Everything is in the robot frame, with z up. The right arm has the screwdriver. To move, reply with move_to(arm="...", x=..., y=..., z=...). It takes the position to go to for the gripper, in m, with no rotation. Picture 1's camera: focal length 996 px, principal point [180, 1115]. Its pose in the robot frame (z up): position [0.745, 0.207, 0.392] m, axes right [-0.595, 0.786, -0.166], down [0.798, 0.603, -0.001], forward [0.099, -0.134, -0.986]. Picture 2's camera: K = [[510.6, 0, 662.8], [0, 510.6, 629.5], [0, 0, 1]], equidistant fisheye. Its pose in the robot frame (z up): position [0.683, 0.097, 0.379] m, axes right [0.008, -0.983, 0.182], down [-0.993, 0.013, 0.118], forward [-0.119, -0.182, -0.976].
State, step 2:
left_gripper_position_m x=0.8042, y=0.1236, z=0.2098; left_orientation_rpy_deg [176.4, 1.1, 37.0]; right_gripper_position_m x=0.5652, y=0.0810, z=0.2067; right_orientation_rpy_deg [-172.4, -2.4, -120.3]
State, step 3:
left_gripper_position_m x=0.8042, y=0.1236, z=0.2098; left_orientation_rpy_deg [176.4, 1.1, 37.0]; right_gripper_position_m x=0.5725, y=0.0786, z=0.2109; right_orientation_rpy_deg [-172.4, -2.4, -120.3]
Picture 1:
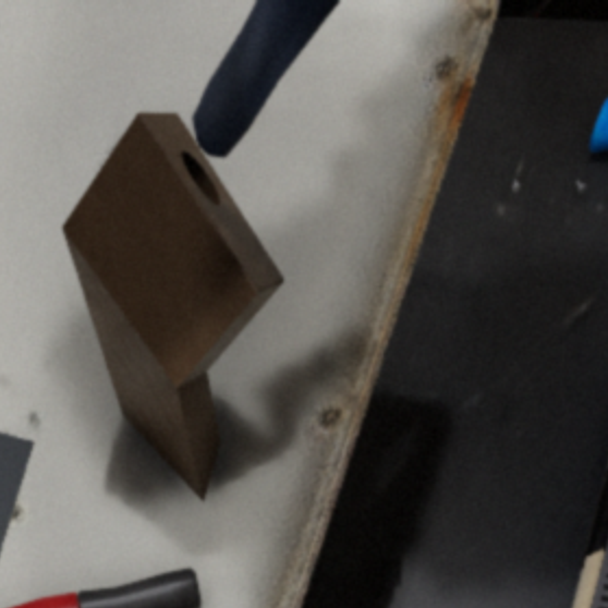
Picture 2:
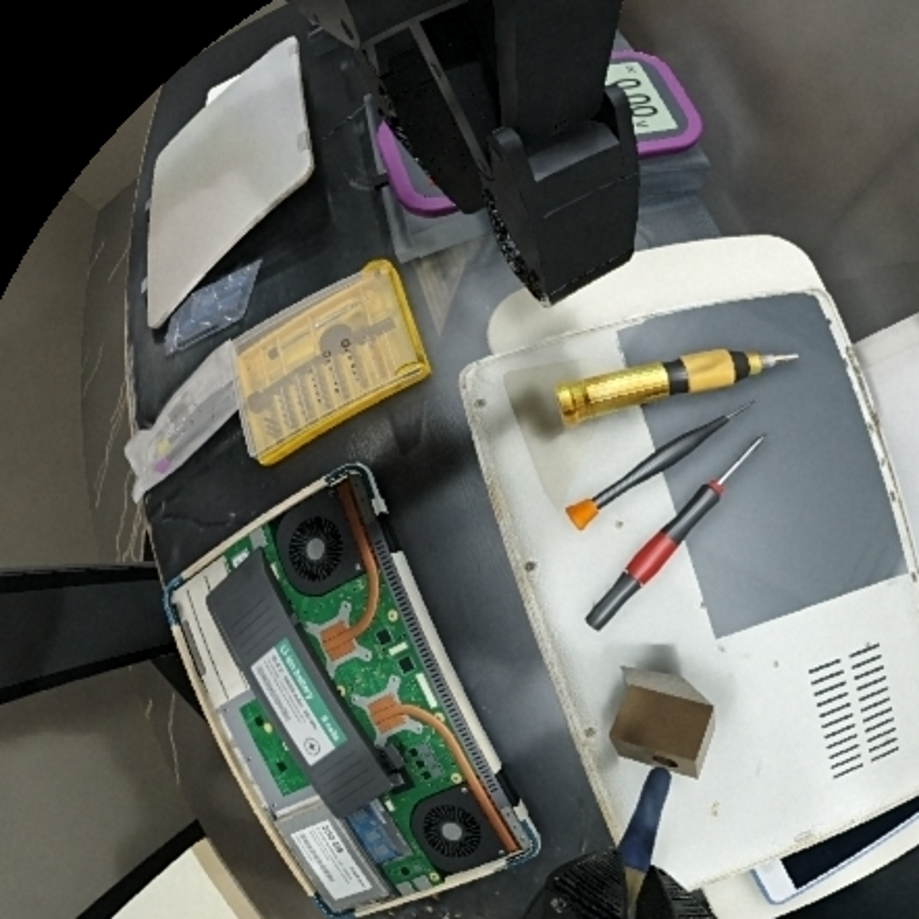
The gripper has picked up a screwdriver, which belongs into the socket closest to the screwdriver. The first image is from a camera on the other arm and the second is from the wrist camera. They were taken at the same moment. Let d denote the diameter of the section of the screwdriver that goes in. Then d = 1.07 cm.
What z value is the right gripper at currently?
0.2109
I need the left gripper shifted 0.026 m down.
move_to(arm="left", x=0.8042, y=0.1236, z=0.1838)
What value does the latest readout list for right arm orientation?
[-172.4, -2.4, -120.3]
